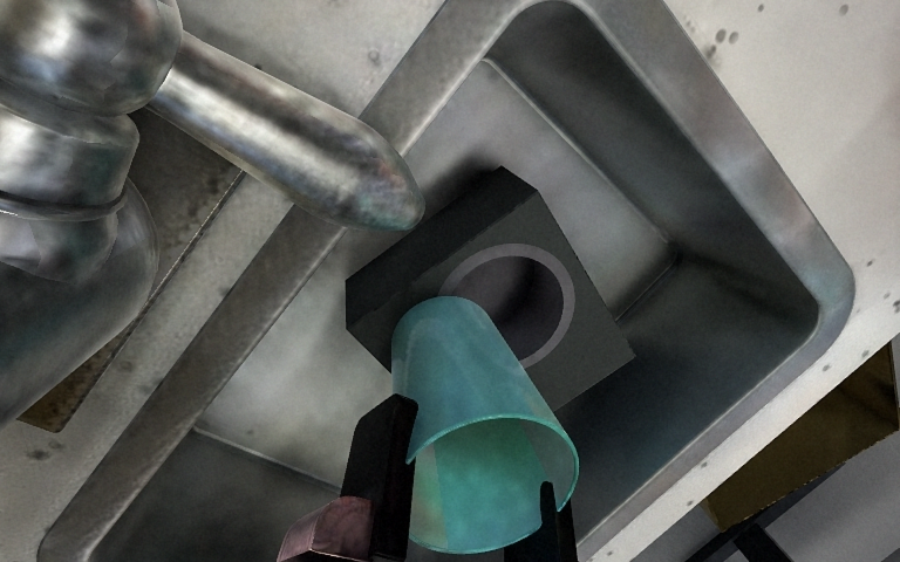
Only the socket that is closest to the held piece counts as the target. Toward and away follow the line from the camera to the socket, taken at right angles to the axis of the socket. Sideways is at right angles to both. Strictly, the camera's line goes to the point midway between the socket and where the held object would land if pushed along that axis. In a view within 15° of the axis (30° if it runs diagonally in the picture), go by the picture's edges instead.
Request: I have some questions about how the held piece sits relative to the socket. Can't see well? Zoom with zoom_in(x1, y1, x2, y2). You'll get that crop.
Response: zoom_in(280, 122, 720, 562)
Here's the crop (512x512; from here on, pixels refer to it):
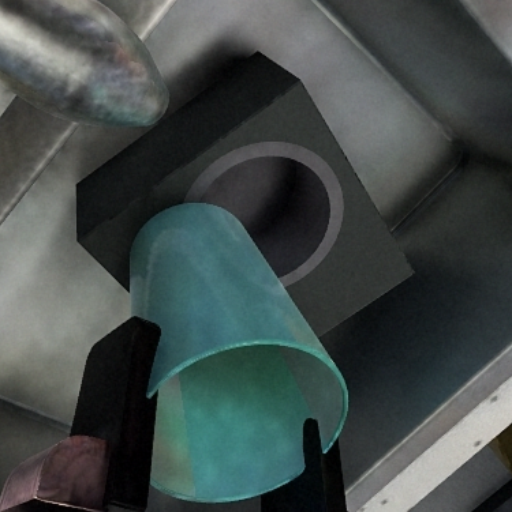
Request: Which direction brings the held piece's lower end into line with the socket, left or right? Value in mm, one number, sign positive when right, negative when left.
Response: 25.1
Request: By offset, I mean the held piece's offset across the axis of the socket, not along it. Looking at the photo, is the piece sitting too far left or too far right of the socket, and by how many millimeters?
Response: Too far left, 25.1 mm
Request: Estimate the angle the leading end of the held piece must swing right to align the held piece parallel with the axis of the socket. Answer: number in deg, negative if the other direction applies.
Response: -1
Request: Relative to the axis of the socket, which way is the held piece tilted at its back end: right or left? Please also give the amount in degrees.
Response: Left, 1 degree
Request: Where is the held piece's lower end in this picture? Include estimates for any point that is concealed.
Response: [190, 254]
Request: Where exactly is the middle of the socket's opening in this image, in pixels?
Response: [262, 223]
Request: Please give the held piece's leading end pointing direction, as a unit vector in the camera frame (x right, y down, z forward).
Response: [-0.19, -0.44, 0.88]
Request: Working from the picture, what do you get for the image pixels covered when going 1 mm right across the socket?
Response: 3.1
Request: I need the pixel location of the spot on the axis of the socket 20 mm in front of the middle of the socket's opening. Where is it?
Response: [284, 256]
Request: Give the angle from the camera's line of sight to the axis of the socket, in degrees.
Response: 35 degrees
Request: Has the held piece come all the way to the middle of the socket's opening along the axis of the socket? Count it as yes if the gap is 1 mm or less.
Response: Yes
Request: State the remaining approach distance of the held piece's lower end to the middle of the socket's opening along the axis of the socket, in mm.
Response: 0.5 mm
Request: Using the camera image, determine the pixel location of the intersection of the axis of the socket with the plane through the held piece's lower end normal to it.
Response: [263, 223]
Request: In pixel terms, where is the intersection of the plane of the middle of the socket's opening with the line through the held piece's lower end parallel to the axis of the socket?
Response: [189, 253]
